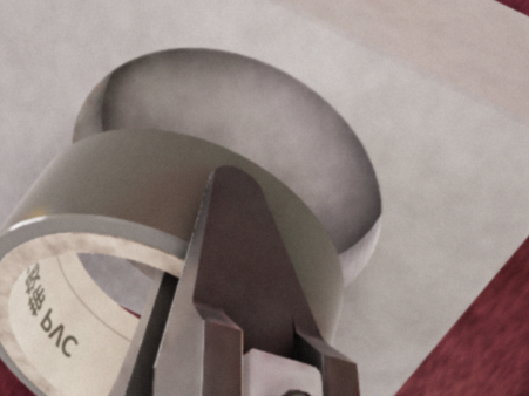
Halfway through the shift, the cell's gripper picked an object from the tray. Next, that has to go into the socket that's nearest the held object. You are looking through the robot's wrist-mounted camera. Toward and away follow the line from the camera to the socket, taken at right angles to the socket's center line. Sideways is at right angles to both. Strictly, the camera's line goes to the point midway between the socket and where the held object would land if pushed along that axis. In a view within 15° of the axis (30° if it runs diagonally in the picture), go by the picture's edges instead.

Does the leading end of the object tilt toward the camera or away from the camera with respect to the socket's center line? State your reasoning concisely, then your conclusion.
If it were straight, the object would be seen about 46° from end-on
It's seen about 50° from end-on
Its back end leans 50 - 46 = 4° away from the camera, so its leading end points toward the camera
=> toward

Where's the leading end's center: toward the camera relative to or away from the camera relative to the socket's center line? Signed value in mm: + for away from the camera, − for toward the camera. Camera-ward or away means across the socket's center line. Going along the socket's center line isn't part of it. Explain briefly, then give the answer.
Leading end at [183, 258], socket at [219, 193]
Gap along the axis ≈ 10.2 mm
Pushed straight in, it lands at [202, 223]
Its miss has a component of 34.4 px away from the camera
Scale that way ≈ 4.06 px/mm
Offset = 34.4 / 4.06 = 8.5 mm
=> 8.5

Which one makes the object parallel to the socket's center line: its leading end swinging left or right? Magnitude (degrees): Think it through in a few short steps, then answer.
Leading end at [183, 258]
10 mm back along its center line: [163, 300]
If it were straight, that would be at [162, 298]
The difference has a component of 1.7 px right
At about 6.02 px/mm, that's 1.7 / 6.02 = 0.3 mm
Its back end leans asin(0.3 / 10) = 2° that way, so its leading end points left
=> right, 2°
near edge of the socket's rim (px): [284, 71]
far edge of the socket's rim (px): [168, 289]
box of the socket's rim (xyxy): [72, 48, 380, 313]
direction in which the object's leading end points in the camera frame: [0.29, -0.59, 0.75]
